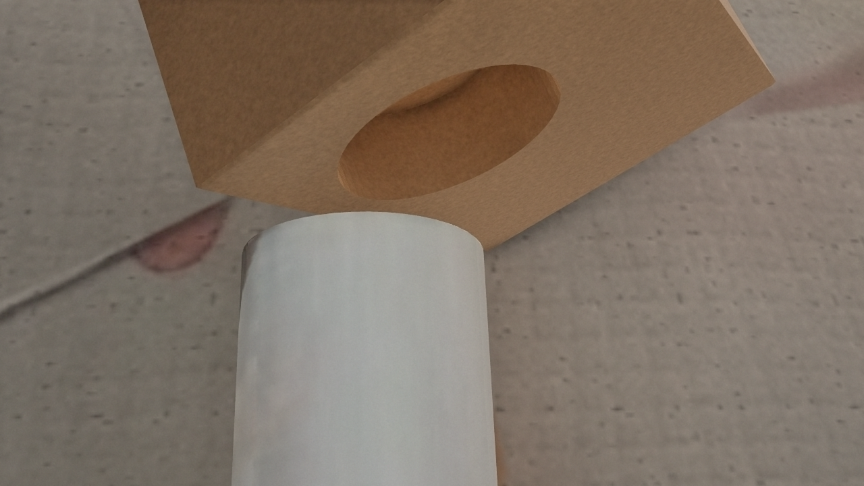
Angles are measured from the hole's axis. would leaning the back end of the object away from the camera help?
yes

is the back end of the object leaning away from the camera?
no

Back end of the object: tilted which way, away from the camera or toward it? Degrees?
Toward the camera, 3°

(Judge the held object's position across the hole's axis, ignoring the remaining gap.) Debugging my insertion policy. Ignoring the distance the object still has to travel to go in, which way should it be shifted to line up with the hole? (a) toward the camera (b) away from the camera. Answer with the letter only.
b

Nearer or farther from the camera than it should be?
nearer

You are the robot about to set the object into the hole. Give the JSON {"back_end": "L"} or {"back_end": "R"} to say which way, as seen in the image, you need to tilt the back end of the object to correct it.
{"back_end": "R"}

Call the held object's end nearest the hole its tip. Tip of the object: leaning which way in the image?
Right

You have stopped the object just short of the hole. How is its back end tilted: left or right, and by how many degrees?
Left, 19°

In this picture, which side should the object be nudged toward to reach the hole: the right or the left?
It should be nudged toward the right.

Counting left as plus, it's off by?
22.7 mm

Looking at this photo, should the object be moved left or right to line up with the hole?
It should be moved right.
